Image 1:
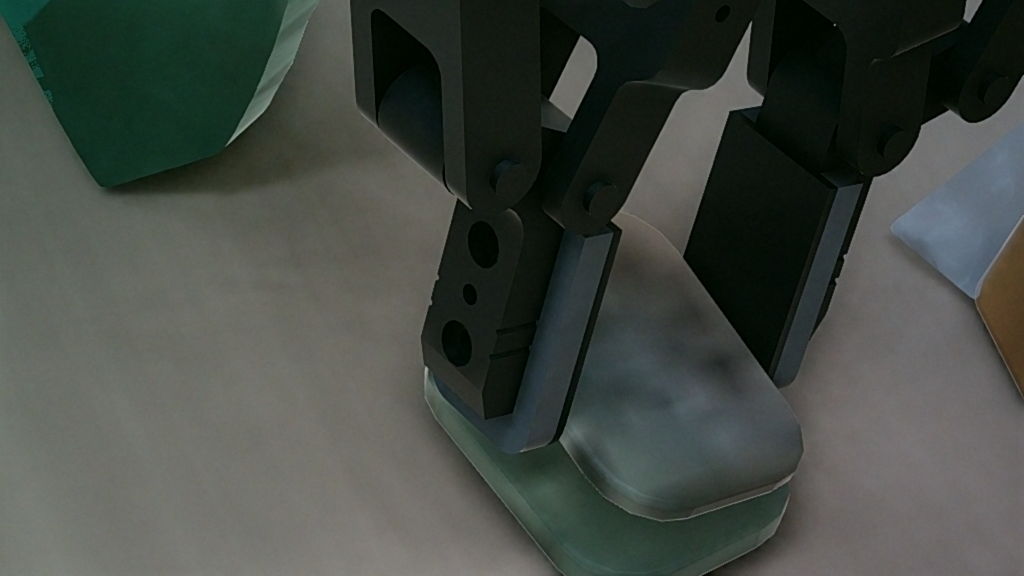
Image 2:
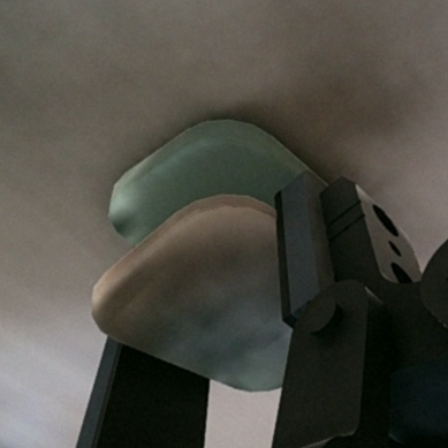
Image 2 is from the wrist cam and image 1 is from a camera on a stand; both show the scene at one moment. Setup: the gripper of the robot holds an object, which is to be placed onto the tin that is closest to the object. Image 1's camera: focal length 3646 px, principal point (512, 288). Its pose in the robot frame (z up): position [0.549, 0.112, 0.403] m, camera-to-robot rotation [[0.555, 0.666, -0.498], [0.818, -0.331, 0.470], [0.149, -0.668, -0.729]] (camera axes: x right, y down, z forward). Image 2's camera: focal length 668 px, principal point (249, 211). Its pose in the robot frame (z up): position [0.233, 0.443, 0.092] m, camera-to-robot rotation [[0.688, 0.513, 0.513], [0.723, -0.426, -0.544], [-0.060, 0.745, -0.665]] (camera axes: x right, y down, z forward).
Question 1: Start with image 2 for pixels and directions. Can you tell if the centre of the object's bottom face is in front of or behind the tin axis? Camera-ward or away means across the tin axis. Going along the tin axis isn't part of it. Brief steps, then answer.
Image 2: leading end at (245, 298), tin at (249, 243)
Image 1: leading end at (625, 366), tin at (610, 421)
Let g be the gap along the axis, d the offset away from image 2's camera, and s the offset to the right in image 2
s ≈ 0.0 mm
In image 2 it looks 10.5 mm out along the axis: 0.78 g + 0.63 d = 10.5
In image 1 it looks 8.1 mm out along the axis: 0.66 g - 0.75 d = 8.1
Solving: g = 13.0 mm, d = 0.6 mm
So: Behind
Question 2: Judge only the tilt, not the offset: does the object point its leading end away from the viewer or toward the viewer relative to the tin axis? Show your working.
If it were straight, the object would be seen about 56° from end-on
It's seen about 51° from end-on
Its tail end leans 56 - 51 = 5° toward the viewer, so its leading end points away from the viewer
So: Away
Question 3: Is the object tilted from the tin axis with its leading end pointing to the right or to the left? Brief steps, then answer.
Leading end at (245, 298)
10 mm back along its center line: (255, 341)
If it were straight, that would be at (241, 344)
The difference has a component of 13.5 px to the right
At about 5.54 px/mm, that's 13.5 / 5.54 = 2.4 mm
Its tail end leans asin(2.4 / 10) = 14° that way, so its leading end points to the left
So: Left
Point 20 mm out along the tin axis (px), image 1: (634, 330)
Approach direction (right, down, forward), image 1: [-0.15, 0.67, 0.73]
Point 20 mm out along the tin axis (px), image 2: (242, 328)
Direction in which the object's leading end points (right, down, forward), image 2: [-0.19, -0.67, 0.72]
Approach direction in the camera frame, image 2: [0.06, -0.74, 0.66]
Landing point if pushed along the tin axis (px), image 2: (249, 246)
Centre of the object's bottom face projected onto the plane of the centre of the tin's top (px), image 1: (610, 424)
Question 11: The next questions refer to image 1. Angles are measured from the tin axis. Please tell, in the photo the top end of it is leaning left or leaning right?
right
